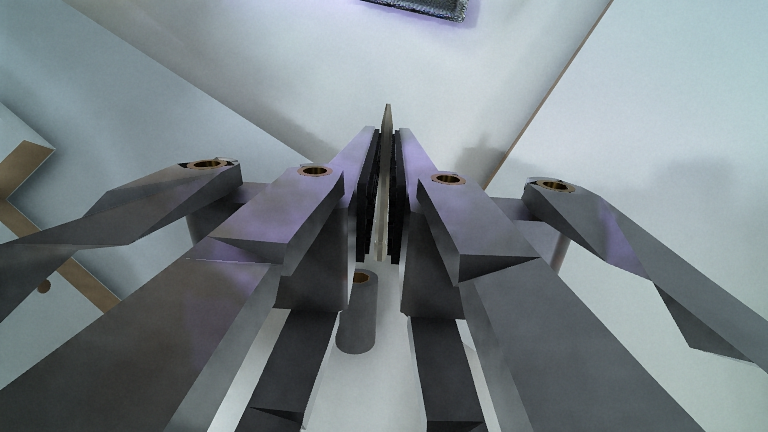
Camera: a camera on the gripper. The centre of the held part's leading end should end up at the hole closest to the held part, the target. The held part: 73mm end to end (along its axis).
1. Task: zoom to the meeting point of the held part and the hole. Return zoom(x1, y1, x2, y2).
zoom(300, 200, 440, 340)
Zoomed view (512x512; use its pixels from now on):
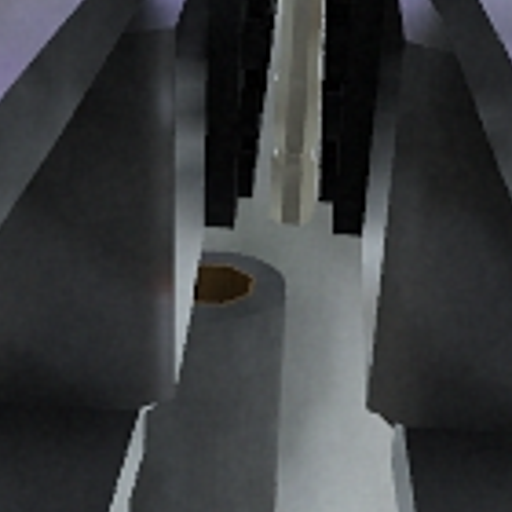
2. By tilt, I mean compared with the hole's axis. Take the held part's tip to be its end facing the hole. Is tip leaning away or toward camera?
away
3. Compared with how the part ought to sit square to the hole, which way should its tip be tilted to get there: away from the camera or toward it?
Toward it
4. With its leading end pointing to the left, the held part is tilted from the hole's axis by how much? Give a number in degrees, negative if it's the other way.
0
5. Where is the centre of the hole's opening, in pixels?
[210, 283]
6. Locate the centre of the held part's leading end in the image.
[290, 214]
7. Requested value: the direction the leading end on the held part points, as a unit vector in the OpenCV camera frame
[-0.06, 0.95, 0.32]
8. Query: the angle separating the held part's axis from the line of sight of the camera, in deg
63°
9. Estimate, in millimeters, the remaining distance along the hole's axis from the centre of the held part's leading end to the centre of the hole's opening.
12 mm
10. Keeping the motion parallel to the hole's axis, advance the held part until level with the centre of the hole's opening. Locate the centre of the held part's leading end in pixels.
[286, 293]
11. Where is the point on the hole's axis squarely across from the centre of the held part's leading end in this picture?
[213, 205]
